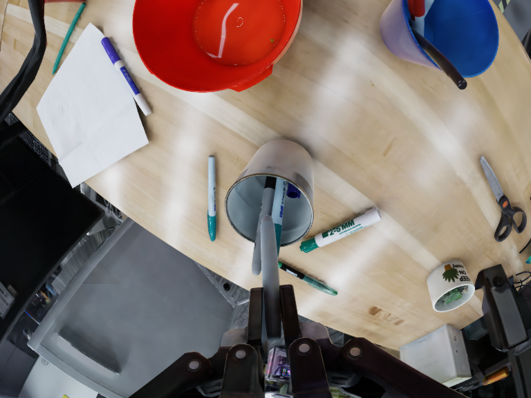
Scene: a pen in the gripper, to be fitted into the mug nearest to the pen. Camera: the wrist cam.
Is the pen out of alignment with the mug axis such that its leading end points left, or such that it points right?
Left

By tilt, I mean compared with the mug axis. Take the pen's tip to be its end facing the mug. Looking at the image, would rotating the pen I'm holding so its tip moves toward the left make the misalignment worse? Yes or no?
Yes

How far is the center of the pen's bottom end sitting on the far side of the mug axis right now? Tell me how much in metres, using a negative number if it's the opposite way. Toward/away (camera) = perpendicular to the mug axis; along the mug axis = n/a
-0.0050

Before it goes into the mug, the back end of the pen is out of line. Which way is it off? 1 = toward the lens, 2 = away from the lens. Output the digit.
1

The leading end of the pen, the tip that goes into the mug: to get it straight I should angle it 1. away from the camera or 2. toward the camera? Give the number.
2

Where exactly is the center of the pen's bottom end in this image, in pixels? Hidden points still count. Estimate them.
(266, 214)

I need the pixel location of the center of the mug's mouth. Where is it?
(267, 215)

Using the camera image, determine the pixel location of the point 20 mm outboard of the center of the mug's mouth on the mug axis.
(262, 230)

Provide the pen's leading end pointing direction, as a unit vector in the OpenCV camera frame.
[-0.03, -0.52, 0.85]

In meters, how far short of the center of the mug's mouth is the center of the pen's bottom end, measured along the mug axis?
0.0057 m

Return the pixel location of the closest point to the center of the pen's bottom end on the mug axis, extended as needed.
(266, 219)

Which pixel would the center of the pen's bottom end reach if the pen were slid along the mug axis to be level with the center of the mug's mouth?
(268, 210)

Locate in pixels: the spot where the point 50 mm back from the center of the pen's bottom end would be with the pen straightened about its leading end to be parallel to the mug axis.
(251, 261)

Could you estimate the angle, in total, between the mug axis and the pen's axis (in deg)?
13°

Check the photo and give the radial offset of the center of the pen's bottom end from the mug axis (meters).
0.0050 m
